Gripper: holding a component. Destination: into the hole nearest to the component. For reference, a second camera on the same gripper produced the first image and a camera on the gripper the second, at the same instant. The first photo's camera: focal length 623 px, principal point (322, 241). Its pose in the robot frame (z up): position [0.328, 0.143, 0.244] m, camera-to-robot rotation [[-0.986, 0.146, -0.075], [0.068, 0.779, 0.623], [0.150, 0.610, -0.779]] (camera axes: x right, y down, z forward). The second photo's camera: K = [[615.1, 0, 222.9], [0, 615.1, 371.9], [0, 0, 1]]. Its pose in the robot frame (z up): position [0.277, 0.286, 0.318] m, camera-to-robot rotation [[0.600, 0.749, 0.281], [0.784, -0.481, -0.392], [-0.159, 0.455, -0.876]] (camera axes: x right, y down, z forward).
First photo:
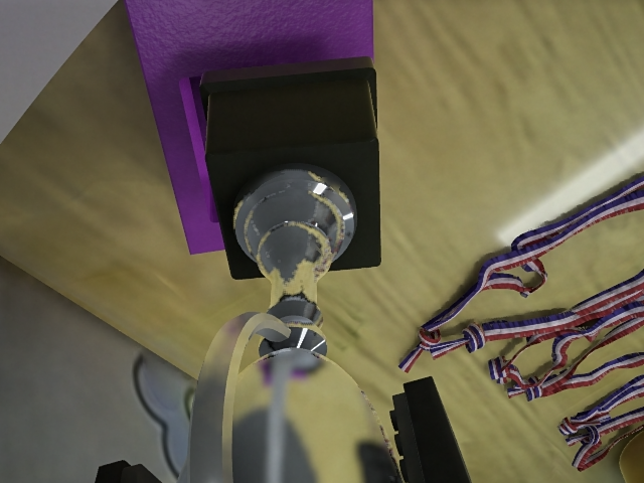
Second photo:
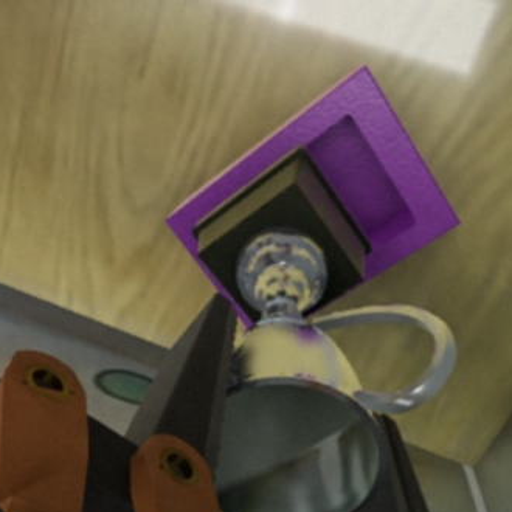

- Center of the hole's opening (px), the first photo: (271, 146)
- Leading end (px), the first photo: (296, 146)
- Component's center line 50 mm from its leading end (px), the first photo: (301, 253)
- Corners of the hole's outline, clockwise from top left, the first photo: (177, 78), (342, 57), (349, 203), (210, 223)
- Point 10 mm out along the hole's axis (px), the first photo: (274, 161)
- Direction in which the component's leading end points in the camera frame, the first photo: [-0.06, -0.63, 0.78]
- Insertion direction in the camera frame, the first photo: [-0.15, -0.61, 0.78]
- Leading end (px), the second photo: (281, 234)
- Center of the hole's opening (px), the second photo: (324, 210)
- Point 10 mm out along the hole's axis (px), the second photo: (324, 216)
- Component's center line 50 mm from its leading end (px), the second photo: (279, 285)
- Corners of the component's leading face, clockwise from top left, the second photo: (192, 225), (302, 141), (372, 243), (264, 313)
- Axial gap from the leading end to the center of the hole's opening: 28 mm
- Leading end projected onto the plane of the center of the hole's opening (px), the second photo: (286, 217)
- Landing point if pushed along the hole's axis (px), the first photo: (286, 105)

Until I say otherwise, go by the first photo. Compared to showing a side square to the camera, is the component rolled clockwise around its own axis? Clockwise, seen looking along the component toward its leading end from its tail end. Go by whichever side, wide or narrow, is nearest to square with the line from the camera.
No

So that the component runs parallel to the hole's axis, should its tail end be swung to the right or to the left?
Right

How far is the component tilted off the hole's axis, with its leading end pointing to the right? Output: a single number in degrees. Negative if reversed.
+5

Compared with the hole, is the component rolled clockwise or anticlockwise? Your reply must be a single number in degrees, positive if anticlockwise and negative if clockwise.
0

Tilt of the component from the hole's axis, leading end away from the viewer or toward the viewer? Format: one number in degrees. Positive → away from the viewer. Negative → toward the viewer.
0

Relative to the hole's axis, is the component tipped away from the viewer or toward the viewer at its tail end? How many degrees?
0 degrees

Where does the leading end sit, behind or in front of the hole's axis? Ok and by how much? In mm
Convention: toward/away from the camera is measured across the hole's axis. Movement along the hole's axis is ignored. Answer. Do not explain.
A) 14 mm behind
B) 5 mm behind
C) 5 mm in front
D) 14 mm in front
D

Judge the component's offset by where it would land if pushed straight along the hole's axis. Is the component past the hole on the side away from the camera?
No

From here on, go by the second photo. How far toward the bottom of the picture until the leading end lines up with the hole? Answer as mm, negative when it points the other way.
-4

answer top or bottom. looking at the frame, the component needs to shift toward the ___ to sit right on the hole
top
